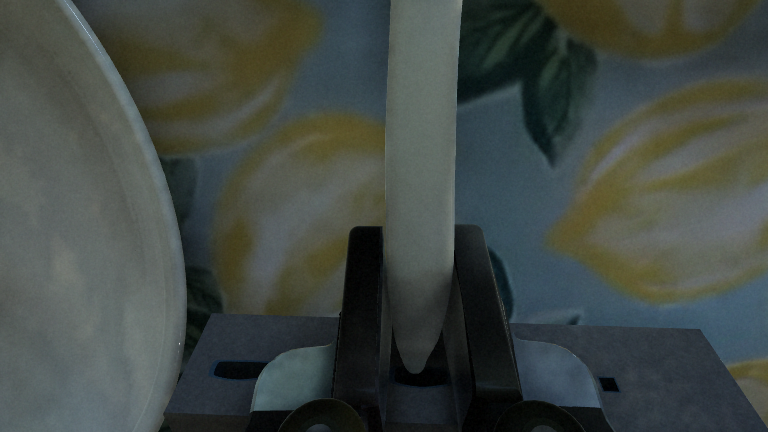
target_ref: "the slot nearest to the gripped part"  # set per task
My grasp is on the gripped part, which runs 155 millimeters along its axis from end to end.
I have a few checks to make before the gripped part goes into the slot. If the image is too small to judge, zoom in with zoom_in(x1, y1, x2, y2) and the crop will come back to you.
zoom_in(320, 230, 500, 410)
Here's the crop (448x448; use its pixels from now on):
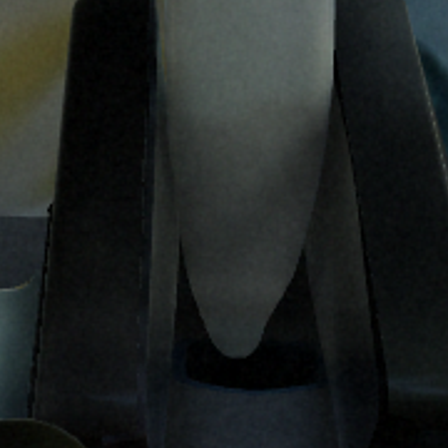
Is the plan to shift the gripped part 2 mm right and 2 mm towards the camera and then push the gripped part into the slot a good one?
Yes. It's already straight, so go ahead.
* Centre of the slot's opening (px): [252, 366]
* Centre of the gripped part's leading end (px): [235, 344]
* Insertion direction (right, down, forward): [0.01, 0.81, 0.58]
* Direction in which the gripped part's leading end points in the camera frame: [0.01, 0.83, 0.56]
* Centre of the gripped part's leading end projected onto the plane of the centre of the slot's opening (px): [234, 349]
